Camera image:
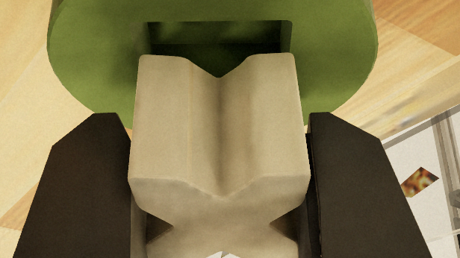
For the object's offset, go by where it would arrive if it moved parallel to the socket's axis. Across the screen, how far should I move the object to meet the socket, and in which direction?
0.8 mm to the left

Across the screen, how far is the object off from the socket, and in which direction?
0.8 mm to the right

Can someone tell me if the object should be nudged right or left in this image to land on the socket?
It should be nudged left.

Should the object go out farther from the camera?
No

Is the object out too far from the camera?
Yes

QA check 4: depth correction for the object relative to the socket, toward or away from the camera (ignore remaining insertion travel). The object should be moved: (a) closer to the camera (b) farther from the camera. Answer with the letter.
a

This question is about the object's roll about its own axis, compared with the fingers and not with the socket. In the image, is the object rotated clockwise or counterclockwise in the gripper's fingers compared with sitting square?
clockwise

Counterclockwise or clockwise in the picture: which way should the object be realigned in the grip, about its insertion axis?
counterclockwise

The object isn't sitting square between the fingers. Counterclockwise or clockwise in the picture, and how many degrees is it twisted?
Clockwise, 2°

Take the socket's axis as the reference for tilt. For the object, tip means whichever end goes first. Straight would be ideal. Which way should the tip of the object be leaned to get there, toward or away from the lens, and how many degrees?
Toward the lens, 12°
